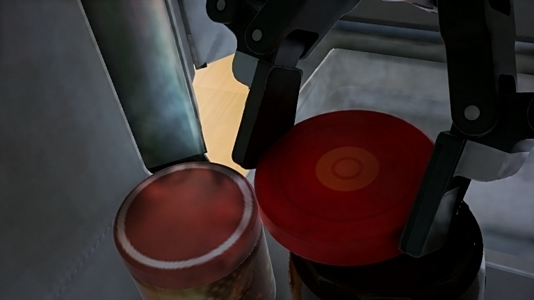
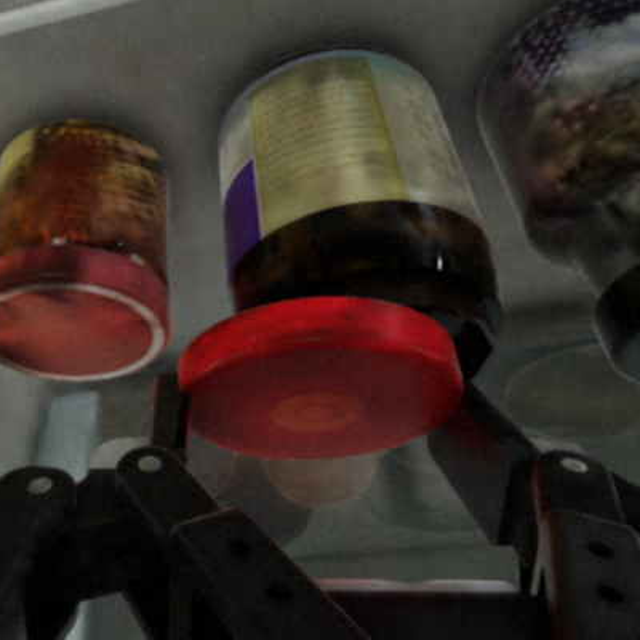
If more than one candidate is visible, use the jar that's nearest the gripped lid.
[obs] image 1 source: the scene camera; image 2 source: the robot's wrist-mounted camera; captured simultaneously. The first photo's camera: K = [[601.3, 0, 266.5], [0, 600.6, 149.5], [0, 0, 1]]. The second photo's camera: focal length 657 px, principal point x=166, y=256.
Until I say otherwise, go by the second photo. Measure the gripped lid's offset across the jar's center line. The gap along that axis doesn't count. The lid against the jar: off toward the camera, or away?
toward the camera

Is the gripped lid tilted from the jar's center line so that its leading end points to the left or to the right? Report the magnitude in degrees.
1 deg right
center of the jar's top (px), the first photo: x=383, y=223
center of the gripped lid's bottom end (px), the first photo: x=349, y=190
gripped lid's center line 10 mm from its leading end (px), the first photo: x=347, y=170
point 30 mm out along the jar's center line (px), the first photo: x=382, y=159
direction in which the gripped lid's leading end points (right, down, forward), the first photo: [0.16, 0.73, 0.67]
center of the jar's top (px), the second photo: x=373, y=368
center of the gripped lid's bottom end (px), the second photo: x=311, y=369
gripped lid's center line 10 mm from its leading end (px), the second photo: x=316, y=409
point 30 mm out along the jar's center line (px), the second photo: x=400, y=491
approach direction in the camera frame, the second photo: [0.00, -0.79, 0.61]
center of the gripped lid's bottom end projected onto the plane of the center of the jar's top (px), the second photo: x=310, y=360
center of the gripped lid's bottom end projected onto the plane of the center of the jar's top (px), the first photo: x=349, y=195
